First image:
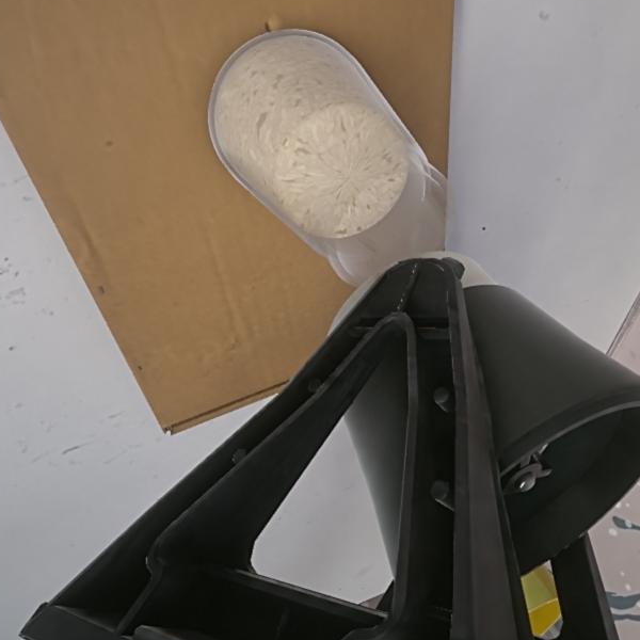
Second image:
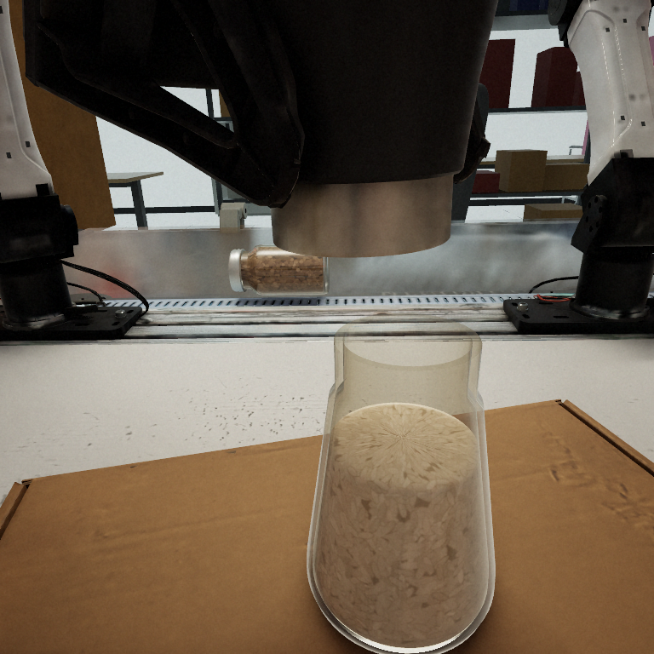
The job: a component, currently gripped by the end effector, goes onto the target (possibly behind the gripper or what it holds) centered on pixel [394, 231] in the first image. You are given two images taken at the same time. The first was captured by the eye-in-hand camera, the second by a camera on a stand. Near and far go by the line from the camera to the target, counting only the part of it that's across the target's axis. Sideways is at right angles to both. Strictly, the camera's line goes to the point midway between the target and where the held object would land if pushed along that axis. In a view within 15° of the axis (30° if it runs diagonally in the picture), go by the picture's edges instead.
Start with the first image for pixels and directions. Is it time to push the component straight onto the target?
Not yet. Shift the component 13 mm right and 5 mm towards the camera. Then guide it straight on.
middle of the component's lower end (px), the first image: (410, 328)
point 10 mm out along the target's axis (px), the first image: (412, 250)
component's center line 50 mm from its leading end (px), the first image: (529, 488)
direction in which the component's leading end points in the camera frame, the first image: [-0.48, -0.61, 0.64]
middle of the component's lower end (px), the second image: (360, 237)
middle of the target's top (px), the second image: (406, 337)
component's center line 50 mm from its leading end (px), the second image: (356, 20)
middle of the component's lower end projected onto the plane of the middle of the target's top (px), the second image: (360, 329)
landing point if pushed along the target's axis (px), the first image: (366, 270)
